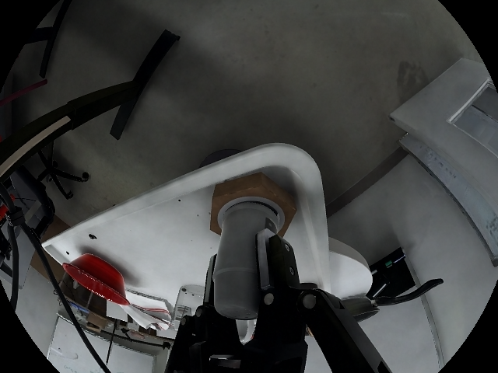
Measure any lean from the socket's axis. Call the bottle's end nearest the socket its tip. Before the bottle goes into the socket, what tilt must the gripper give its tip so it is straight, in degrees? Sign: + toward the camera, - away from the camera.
+6°

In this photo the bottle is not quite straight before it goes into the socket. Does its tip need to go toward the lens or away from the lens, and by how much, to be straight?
Toward the lens, 6°

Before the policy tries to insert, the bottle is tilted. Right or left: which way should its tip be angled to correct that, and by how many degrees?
Left, 5 degrees

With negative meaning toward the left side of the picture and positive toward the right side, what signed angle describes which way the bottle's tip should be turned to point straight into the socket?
-5°

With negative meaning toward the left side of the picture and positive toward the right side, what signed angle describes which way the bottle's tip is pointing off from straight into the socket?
+5°
